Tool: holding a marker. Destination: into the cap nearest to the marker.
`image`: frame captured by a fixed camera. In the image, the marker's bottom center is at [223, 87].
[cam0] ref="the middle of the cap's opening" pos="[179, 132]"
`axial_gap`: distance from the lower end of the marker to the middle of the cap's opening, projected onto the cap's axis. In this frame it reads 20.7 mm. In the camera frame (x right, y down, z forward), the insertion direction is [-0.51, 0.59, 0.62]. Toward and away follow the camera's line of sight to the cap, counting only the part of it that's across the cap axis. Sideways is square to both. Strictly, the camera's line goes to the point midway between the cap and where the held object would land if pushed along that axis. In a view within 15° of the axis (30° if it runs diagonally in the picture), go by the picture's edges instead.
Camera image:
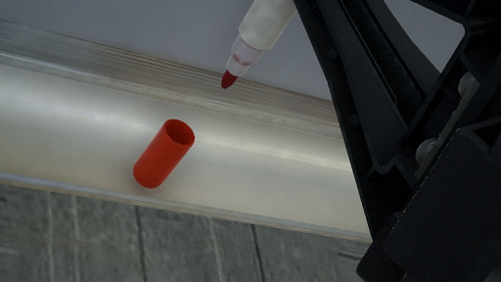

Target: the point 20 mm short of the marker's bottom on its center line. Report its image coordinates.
[255, 37]
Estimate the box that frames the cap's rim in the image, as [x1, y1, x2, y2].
[166, 120, 192, 144]
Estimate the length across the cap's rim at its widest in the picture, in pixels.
30
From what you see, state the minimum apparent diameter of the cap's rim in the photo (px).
19
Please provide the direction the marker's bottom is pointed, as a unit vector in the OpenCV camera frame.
[-0.45, 0.66, 0.60]
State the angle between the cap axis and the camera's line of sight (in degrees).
49
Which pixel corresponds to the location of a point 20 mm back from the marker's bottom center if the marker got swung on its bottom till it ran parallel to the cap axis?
[259, 42]
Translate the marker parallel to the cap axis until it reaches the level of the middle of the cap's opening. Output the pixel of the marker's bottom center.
[189, 130]
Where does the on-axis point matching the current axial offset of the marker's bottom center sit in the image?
[213, 88]
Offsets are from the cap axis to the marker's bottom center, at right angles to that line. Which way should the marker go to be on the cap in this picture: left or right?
left
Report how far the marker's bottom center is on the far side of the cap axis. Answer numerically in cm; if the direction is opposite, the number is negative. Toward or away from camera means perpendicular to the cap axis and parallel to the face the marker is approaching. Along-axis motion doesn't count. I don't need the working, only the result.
0.3
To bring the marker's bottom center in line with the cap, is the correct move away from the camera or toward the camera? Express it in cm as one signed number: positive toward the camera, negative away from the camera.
0.3
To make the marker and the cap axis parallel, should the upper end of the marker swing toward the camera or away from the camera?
Toward
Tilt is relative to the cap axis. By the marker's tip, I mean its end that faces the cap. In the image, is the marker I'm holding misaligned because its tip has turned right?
Yes
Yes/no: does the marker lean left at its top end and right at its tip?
yes
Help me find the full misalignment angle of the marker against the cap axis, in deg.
5
